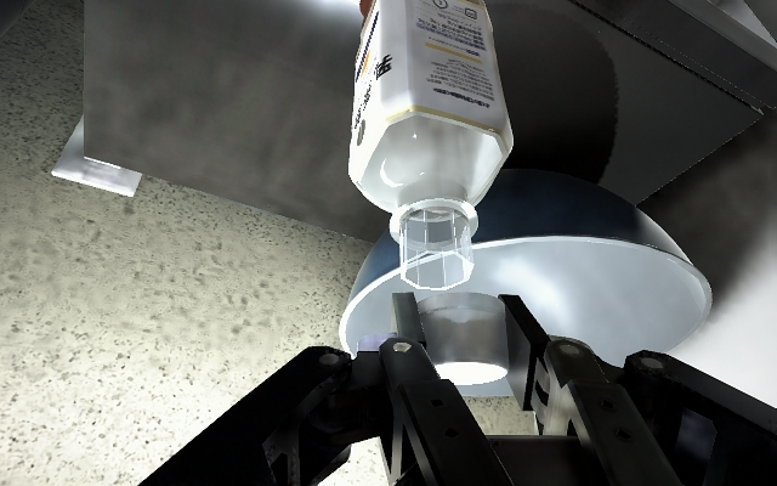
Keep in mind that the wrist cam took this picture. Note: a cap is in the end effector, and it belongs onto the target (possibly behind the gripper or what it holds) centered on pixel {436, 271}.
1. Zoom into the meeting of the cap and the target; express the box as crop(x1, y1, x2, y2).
crop(370, 200, 540, 370)
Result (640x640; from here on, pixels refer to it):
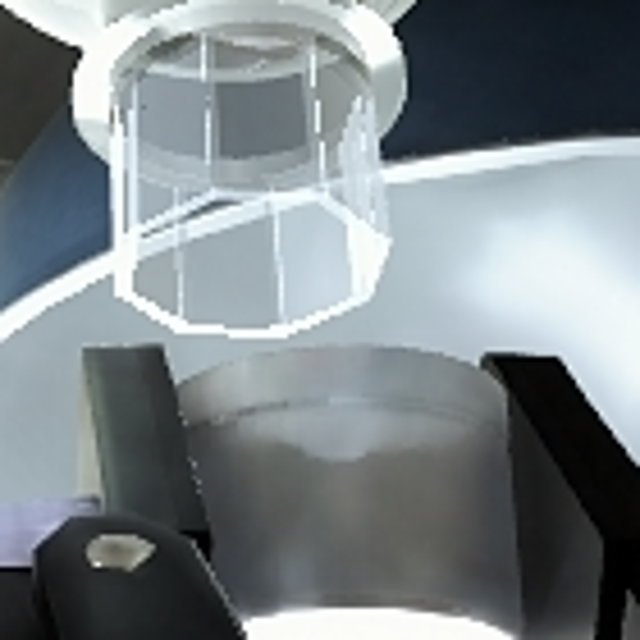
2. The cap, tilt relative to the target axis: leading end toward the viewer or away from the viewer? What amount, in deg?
Toward, 6°
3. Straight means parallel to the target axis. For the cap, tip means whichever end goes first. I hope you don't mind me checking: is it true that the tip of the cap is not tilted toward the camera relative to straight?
No
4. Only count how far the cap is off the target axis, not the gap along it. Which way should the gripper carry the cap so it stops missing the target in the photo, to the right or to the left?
It should carry it to the left.
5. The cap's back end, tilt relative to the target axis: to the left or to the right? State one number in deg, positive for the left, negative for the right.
1
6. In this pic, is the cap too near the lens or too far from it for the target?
Too far
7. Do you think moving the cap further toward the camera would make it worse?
No
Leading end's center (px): x=326, y=412
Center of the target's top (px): x=249, y=268
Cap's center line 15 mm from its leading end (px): x=338, y=578
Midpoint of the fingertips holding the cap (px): x=311, y=446
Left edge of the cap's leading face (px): x=149, y=421
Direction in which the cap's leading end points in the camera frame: [0.00, -0.87, 0.49]
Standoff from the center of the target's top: 14.5 mm
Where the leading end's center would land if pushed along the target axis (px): x=314, y=274
